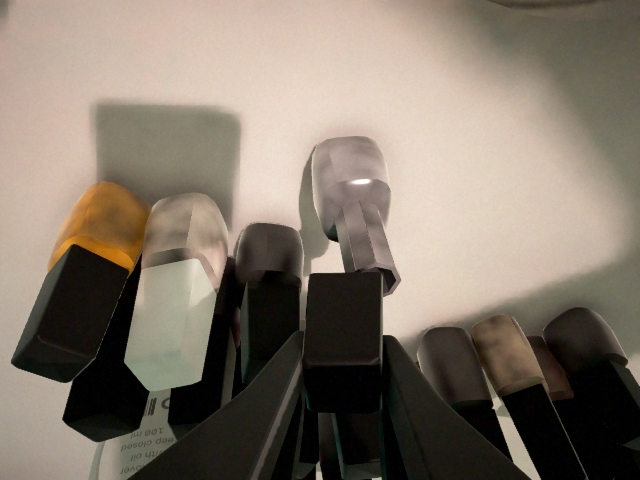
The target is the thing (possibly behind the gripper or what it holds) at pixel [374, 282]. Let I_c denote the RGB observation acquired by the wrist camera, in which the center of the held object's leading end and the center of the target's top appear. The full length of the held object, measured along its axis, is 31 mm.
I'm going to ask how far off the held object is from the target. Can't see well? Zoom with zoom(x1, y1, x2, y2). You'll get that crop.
zoom(220, 200, 470, 450)
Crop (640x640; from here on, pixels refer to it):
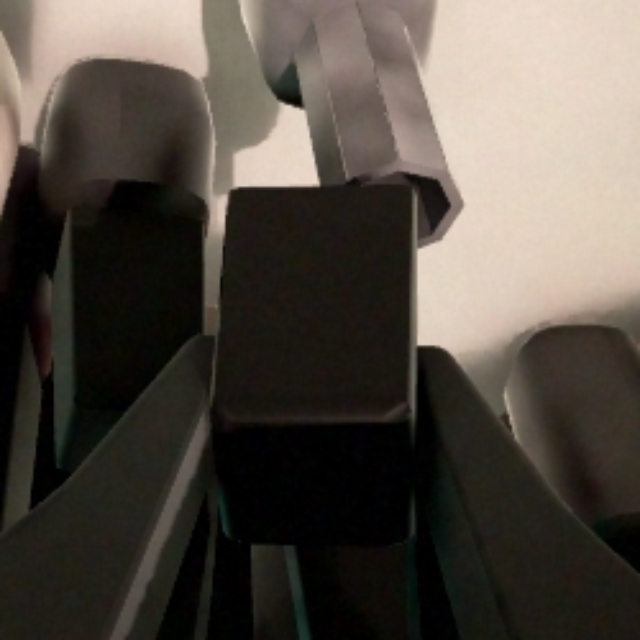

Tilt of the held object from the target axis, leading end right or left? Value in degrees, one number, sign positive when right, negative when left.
7

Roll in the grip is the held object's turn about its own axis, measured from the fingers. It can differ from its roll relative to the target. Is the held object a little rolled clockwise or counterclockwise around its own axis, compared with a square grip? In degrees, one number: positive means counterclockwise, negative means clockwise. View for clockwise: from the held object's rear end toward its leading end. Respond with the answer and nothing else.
5

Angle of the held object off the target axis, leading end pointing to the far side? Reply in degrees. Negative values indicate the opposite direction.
14

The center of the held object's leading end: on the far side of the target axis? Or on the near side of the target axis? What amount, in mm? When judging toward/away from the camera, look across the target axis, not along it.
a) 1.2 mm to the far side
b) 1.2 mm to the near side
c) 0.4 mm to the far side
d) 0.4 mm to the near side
a

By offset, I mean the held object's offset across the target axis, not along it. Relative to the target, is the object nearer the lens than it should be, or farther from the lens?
Farther

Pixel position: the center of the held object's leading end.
(324, 263)

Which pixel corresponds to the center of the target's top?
(395, 211)

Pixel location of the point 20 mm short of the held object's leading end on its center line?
(318, 393)

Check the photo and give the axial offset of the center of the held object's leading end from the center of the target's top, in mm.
4.1

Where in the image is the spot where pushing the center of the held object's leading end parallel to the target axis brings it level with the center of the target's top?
(319, 235)

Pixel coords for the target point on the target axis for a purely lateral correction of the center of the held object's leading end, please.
(402, 239)
